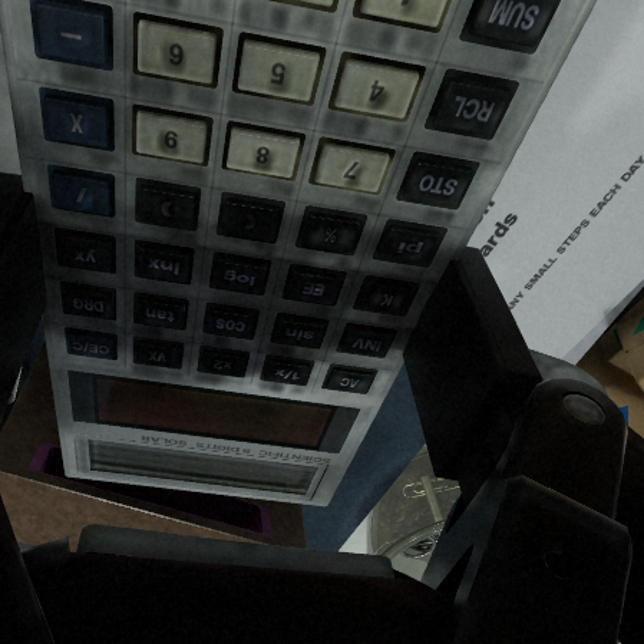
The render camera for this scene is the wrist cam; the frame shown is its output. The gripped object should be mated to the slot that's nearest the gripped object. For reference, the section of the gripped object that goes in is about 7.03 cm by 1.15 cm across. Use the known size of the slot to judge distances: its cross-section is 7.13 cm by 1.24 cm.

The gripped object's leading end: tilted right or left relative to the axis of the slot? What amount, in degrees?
10° right

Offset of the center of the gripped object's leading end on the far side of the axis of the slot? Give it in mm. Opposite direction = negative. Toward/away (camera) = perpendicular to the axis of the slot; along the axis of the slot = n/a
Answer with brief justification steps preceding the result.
Leading end at (200, 475), slot at (158, 490)
Gap along the axis ≈ 23.7 mm
Pushed straight in, it lands at (172, 531)
Its miss has a component of 31.1 px towards the camera
Scale that way ≈ 2.3 px/mm
Offset = 31.1 / 2.3 = 13.5 mm
Answer: -13.5

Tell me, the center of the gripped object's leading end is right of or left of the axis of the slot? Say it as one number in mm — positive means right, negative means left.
9.1

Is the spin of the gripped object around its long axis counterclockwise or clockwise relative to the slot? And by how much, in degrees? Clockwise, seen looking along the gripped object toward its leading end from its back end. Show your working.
Across its leading end, its midline runs from (70, 460) to (325, 490)
Matched to the slot, that would run from (70, 458) to (325, 492)
So it's rolled about 1° counterclockwise
Answer: 1° counterclockwise

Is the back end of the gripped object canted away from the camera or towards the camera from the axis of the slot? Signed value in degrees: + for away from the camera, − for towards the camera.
-17
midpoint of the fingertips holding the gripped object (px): (239, 241)
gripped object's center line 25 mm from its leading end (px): (211, 417)
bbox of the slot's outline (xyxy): [39, 444, 263, 533]
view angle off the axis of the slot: 47°
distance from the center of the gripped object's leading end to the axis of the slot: 16.3 mm
